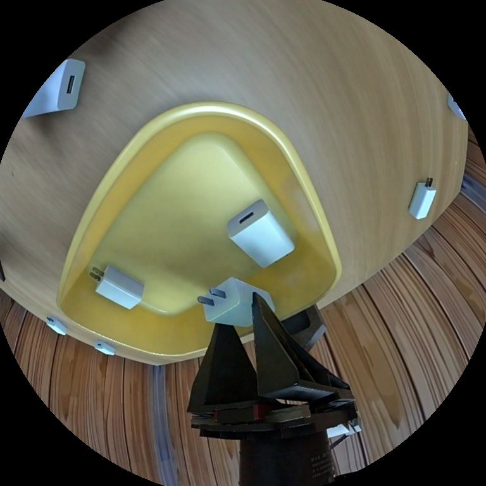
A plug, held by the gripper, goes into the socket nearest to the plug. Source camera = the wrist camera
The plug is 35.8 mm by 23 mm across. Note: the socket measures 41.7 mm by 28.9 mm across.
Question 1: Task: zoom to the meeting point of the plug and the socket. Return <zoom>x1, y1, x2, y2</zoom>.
<zoom>170, 210, 350, 390</zoom>
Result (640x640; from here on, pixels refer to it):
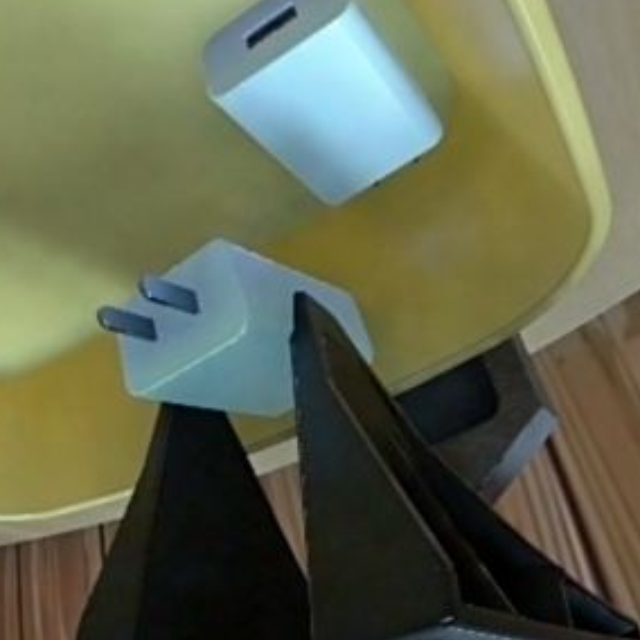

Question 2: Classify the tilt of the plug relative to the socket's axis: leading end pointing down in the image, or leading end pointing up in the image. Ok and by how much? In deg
Up, 8°

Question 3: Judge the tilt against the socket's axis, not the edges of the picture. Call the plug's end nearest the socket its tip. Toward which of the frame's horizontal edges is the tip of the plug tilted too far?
Toward the top edge

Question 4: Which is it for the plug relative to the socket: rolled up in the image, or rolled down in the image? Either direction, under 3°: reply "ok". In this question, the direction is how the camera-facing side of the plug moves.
ok

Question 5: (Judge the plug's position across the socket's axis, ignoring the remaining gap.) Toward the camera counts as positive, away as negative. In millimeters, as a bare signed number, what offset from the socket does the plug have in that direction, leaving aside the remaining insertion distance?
-15

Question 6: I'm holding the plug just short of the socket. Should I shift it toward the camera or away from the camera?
I should shift it toward the camera.
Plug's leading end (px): (307, 355)
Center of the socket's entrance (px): (426, 400)
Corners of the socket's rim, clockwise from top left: (355, 387), (470, 330), (505, 412), (379, 468)
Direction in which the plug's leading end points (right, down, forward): [0.62, 0.42, 0.66]
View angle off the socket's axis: 24°
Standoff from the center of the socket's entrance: 45 mm
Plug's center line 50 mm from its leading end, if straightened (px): (179, 285)
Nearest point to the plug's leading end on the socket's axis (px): (359, 365)
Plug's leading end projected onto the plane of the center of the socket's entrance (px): (381, 391)
